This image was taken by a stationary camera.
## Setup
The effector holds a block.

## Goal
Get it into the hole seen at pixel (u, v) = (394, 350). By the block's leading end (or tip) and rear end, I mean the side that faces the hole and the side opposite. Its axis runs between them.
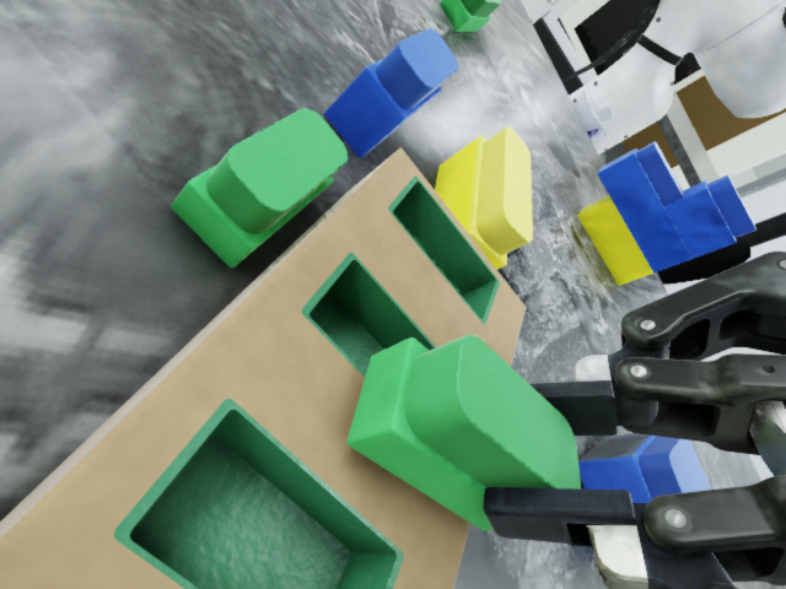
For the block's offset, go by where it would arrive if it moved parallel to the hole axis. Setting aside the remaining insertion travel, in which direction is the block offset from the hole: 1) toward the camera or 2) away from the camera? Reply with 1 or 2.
1
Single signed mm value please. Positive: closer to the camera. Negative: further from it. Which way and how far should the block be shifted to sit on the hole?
-1.0
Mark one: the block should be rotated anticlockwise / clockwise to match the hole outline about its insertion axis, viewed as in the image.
clockwise
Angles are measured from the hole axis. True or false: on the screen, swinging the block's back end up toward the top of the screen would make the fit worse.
True
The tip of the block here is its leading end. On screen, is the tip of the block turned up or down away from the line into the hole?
down
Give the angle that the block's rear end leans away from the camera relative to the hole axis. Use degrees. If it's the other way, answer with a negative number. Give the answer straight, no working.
+4
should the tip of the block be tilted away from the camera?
yes
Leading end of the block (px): (428, 444)
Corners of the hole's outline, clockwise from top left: (354, 258), (461, 378), (436, 447), (307, 314)
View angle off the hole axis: 47 degrees
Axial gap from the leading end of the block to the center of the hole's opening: 4.0 mm
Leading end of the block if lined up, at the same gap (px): (402, 347)
